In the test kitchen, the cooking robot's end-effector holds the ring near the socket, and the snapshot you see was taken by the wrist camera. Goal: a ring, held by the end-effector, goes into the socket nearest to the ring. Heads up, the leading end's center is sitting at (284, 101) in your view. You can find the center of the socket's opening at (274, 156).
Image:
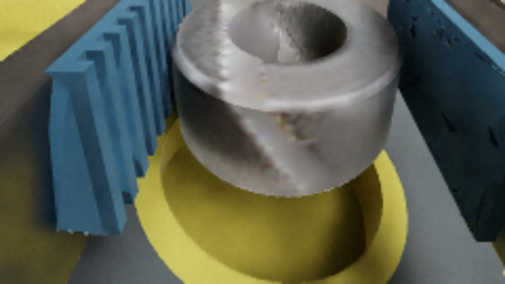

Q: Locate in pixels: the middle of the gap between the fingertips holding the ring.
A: (285, 11)

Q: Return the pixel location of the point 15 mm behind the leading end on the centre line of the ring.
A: (286, 39)

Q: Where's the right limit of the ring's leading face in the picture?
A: (390, 119)

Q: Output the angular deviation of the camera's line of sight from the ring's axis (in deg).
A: 48.7°

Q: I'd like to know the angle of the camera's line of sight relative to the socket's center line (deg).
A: 46.1°

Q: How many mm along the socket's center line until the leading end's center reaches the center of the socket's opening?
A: 8.2 mm

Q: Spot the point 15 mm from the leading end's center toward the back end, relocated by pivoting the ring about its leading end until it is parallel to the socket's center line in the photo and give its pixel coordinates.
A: (301, 39)

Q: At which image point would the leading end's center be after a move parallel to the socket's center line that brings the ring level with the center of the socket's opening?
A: (275, 131)

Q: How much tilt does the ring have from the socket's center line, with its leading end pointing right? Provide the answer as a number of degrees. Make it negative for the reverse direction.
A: 10.6

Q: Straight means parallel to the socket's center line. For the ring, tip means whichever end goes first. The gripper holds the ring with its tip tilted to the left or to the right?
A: The tip is tilted to the right.

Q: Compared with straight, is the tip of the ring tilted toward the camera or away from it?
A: The tip is tilted 6.3° away from the camera.

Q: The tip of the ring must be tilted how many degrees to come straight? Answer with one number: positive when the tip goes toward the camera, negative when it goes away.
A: +6.3°

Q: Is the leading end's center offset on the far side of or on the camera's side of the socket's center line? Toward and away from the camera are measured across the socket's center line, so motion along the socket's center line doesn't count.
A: Far side
